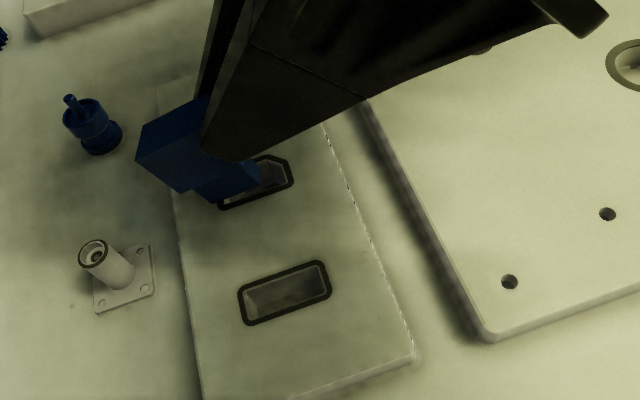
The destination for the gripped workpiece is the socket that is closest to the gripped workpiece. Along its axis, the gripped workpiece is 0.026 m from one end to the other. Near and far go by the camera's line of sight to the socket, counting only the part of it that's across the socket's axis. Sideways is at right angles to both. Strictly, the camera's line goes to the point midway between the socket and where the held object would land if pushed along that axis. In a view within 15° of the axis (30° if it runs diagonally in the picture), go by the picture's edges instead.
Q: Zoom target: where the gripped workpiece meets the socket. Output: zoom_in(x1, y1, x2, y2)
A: zoom_in(140, 90, 320, 270)
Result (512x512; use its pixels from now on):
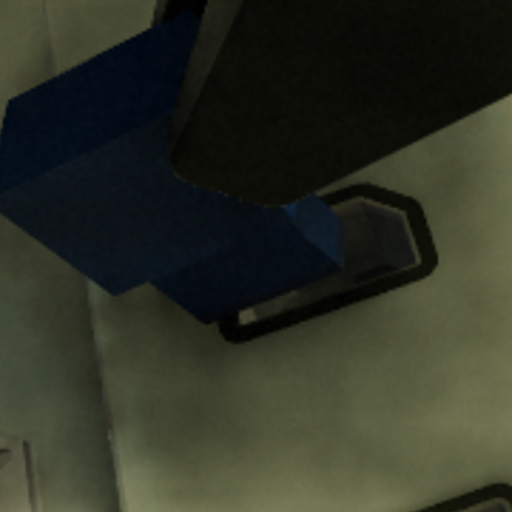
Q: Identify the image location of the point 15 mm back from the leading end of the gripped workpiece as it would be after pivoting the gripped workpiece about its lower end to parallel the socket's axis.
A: [222, 172]
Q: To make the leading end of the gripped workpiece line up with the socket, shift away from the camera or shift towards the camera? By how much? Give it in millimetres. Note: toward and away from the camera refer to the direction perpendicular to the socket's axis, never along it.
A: 2.7 mm away
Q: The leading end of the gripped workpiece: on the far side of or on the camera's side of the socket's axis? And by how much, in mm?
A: 2.7 mm to the camera's side
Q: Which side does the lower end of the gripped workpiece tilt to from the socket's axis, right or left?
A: Right
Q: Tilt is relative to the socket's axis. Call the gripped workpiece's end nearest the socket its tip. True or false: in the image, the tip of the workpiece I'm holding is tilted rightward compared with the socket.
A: True
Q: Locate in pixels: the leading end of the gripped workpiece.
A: [275, 266]
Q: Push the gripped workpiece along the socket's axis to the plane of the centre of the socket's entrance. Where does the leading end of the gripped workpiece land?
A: [289, 292]
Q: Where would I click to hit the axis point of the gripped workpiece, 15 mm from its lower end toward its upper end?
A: [173, 179]
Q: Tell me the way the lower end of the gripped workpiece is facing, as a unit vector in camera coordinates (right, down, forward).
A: [0.49, 0.50, 0.71]
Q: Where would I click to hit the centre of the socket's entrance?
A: [317, 254]
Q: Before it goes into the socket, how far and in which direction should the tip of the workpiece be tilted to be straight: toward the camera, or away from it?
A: 11.1° away from the camera
